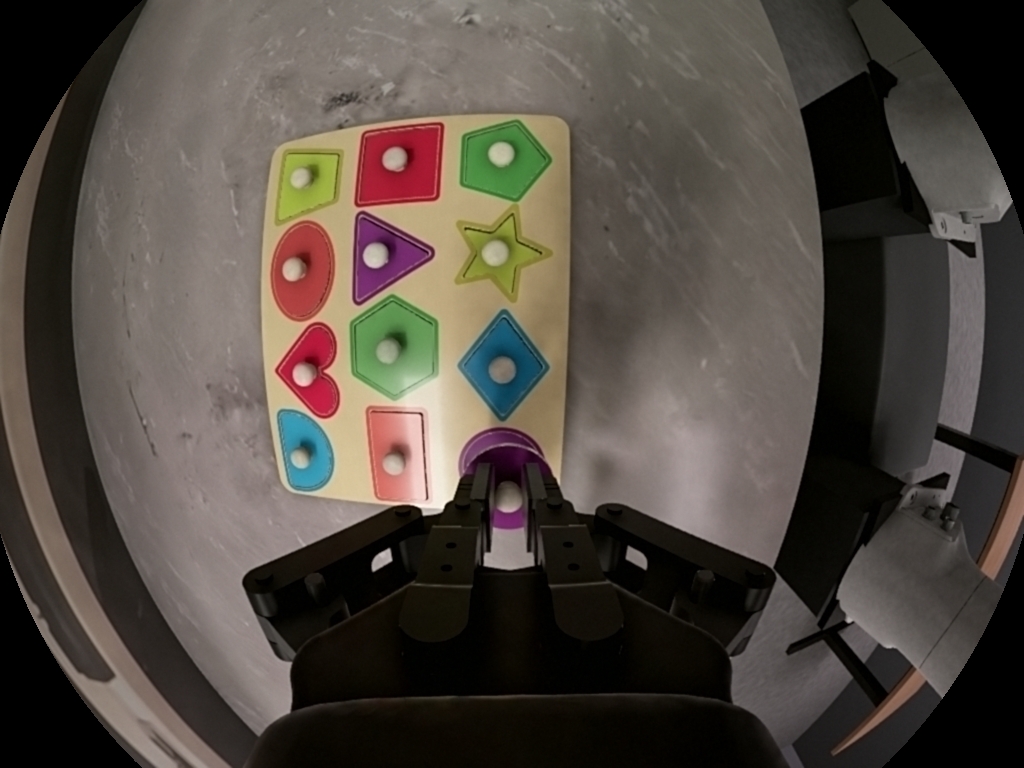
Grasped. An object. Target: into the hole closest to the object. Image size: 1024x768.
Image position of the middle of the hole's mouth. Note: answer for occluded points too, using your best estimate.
(502, 468)
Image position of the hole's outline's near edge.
(503, 432)
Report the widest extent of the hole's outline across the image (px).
77 px
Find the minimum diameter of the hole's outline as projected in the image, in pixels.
69 px
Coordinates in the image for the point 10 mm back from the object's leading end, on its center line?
(508, 496)
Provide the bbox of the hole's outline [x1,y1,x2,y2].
[464, 432, 540, 502]
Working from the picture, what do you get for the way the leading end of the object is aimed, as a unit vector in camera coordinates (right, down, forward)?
[0.00, -0.16, 0.99]
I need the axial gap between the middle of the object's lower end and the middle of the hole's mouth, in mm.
37.2 mm
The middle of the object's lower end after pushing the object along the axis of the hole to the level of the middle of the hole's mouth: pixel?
(509, 455)
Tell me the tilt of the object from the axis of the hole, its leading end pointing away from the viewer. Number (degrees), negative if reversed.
2
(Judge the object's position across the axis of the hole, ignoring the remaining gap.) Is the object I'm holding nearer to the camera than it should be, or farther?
It's nearer than it should be.
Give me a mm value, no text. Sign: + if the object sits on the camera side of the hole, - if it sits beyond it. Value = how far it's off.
8.1
